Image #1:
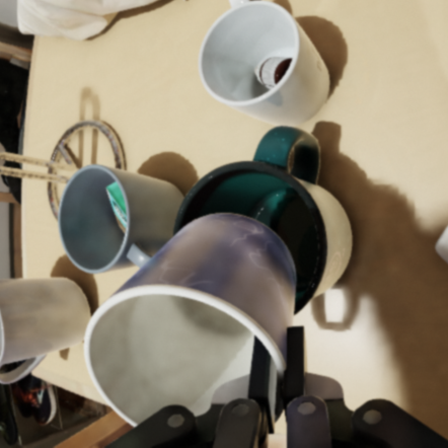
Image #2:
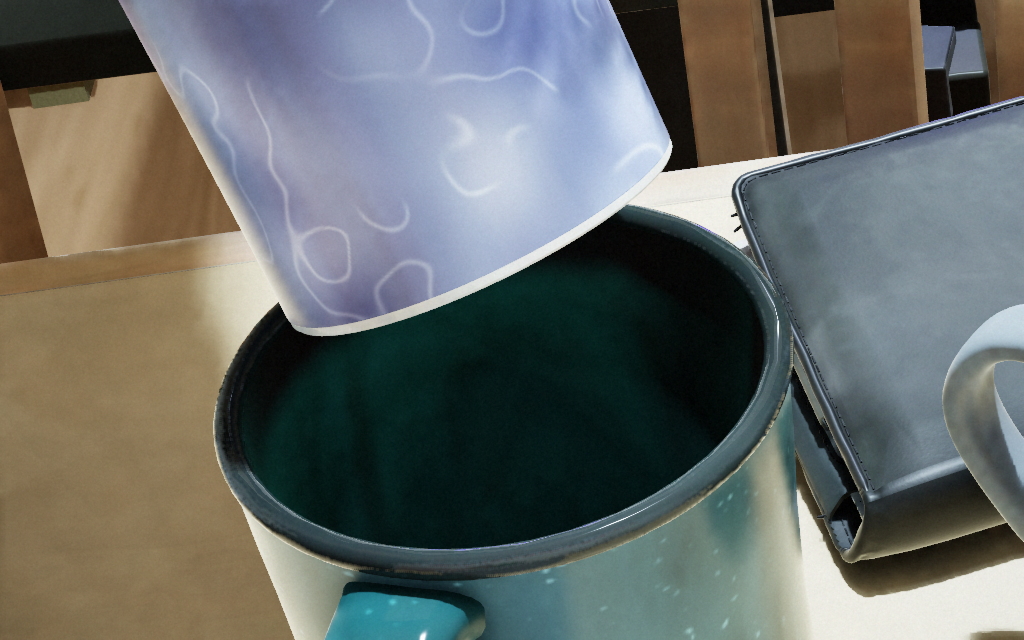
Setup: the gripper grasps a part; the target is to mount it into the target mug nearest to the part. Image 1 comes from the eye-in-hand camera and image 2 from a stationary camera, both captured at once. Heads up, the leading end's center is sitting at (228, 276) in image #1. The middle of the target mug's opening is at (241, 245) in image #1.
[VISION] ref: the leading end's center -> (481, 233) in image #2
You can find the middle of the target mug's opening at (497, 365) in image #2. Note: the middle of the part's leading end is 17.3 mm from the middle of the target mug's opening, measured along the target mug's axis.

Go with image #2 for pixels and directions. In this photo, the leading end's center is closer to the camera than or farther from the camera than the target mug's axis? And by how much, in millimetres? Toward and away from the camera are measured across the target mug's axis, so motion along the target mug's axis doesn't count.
16.3 mm farther

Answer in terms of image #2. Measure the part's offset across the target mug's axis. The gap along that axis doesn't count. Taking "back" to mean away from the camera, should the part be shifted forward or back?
forward

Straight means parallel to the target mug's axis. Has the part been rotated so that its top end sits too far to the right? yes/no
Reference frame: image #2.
no

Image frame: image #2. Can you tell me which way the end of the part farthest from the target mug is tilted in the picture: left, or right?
Left

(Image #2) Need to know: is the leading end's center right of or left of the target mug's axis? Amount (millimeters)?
2.5 mm right

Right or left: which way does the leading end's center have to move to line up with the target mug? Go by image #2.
Left

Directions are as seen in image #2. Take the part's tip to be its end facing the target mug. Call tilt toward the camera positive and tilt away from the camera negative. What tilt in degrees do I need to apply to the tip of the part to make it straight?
-21°
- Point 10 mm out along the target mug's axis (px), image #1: (233, 246)
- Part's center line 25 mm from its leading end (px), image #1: (219, 297)
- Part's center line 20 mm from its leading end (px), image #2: (433, 133)
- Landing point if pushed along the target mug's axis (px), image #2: (498, 309)
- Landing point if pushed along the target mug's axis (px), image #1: (243, 273)

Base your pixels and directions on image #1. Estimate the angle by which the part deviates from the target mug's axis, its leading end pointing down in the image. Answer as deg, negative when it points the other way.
-20

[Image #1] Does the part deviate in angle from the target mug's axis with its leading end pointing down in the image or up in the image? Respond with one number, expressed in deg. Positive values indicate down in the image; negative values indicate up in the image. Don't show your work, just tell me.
-20
